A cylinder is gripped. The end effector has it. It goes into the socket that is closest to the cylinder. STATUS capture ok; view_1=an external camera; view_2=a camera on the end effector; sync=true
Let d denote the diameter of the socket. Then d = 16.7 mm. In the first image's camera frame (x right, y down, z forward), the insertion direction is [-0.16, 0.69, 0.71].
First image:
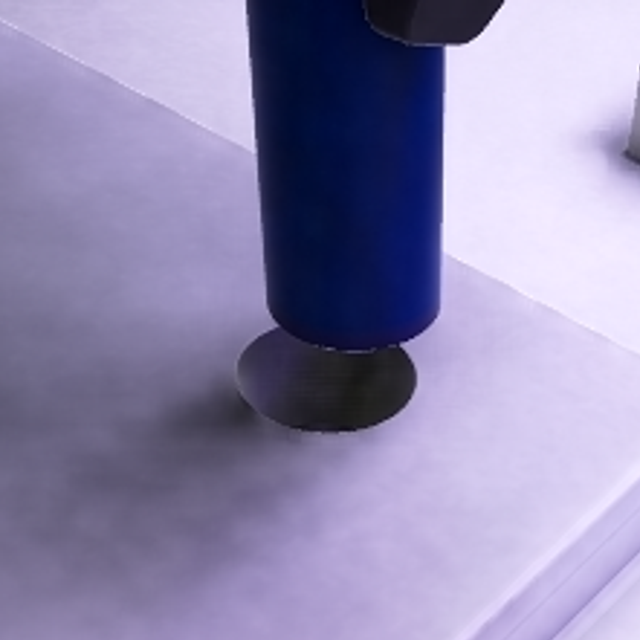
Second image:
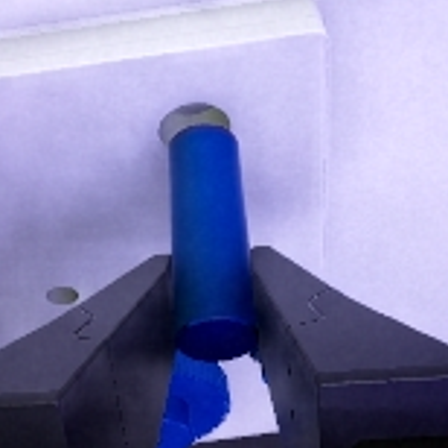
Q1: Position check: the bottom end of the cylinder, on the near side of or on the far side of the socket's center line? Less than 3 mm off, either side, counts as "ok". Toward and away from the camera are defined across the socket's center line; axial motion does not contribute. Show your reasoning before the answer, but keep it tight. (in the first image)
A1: The first image: leading end at [354, 303], socket at [327, 373]
The second image: leading end at [203, 147], socket at [194, 130]
Let g be the gap along the axis, d the offset away from the first image's camera, and s the offset to the right in the first image
s ≈ 2.4 mm
In the first image it looks 6.6 mm out along the axis: 0.77 g + 0.64 d - 0.01 s = 6.6
In the second image it looks 4.1 mm out along the axis: 0.71 g - 0.54 d - 0.44 s = 4.1
Solving: g = 7.9 mm, d = 0.8 mm
Answer: ok

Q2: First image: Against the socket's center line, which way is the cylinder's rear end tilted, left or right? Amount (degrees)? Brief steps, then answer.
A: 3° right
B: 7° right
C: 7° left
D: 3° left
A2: Leading end at [354, 303]
20 mm back along its center line: [349, 109]
If it were straight, that would be at [359, 114]
The difference has a component of 10.6 px left
At about 11.96 px/mm, that's 10.6 / 11.96 = 0.9 mm
Its rear end leans asin(0.9 / 20) = 3° that way, so its leading end points right
Answer: D

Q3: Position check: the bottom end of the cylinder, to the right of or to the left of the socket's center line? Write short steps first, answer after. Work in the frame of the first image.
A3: Leading end at [354, 303], socket at [327, 373]
Gap along the axis ≈ 7.9 mm
Pushed straight in, it lands at [353, 369]
Its miss has a component of 25.9 px right
Scale that way ≈ 10.57 px/mm
Offset = 25.9 / 10.57 = 2.5 mm
Answer: Right

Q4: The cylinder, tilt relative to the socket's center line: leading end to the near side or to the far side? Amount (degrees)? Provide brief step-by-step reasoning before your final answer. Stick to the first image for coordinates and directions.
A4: Leading end at [354, 303]
20 mm back along its center line: [349, 109]
If it were straight, that would be at [359, 114]
The difference has a component of 4.4 px to the far side
At about 6.28 px/mm, that's 4.4 / 6.28 = 0.7 mm
Its rear end leans asin(0.7 / 20) = 2° that way, so its leading end points to the near side
Answer: Near side, 2°
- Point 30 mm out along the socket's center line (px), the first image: [330, 95]
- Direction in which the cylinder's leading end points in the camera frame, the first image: [-0.11, 0.72, 0.69]
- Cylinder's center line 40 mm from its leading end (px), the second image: [213, 298]
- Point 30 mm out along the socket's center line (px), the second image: [208, 231]
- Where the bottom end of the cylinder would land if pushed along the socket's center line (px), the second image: [199, 123]
